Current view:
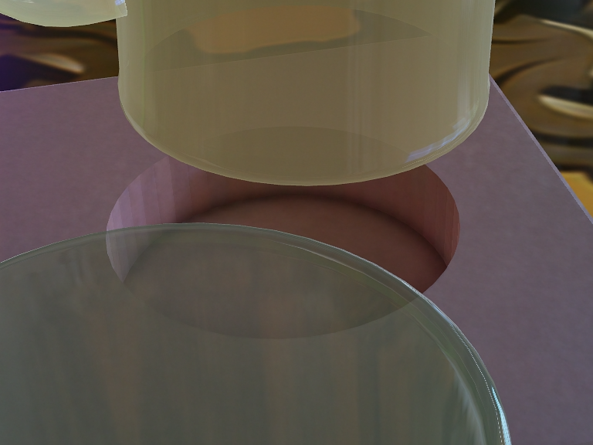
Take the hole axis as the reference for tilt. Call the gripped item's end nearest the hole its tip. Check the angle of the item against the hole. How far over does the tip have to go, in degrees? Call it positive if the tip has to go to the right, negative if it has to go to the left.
+2°

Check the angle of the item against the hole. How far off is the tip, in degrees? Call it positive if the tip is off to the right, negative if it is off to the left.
-2°

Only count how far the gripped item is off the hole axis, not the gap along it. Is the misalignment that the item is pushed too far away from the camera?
Yes

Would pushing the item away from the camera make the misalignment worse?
Yes

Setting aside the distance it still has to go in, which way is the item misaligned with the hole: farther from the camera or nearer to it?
Farther

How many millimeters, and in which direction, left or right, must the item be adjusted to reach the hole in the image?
6.0 mm, left

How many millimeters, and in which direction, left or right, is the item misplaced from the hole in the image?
6.0 mm, right

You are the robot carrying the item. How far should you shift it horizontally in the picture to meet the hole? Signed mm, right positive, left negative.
-6.0 mm
